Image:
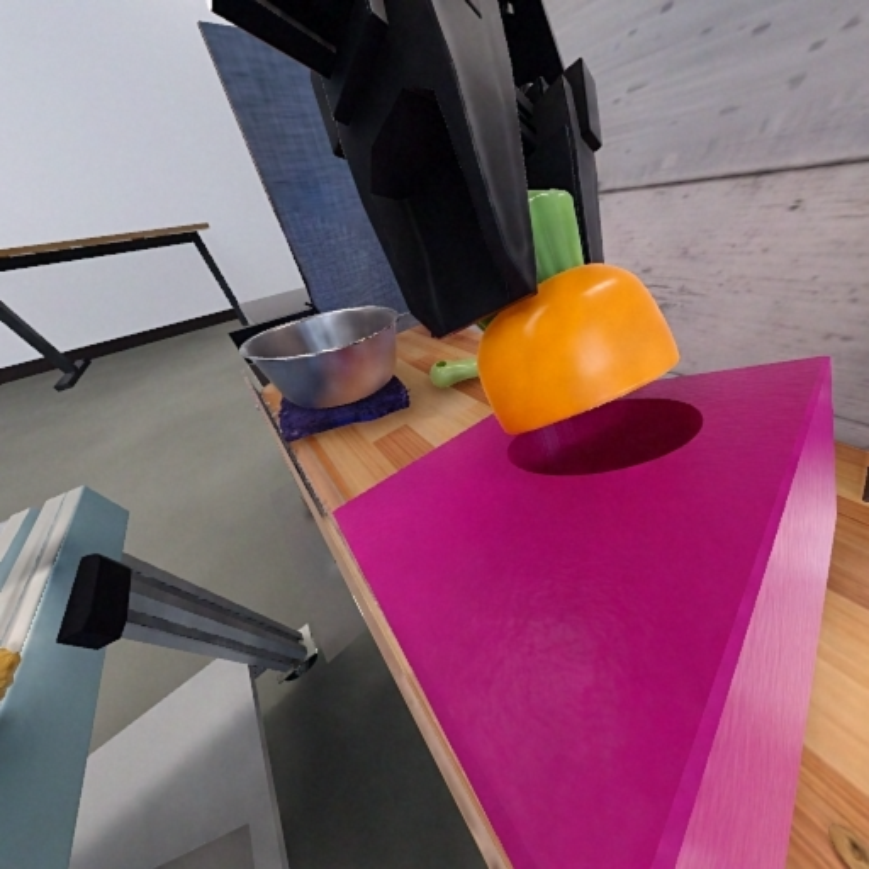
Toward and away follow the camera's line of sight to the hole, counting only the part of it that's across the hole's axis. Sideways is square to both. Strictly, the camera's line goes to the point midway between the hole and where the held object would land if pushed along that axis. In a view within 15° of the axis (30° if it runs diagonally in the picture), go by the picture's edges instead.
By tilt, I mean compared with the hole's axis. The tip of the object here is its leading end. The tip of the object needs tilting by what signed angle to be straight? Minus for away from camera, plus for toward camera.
-11°
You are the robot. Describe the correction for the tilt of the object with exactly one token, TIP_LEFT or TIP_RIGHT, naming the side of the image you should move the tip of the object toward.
TIP_LEFT
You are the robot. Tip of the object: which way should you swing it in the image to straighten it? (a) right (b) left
b
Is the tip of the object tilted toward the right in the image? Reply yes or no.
yes
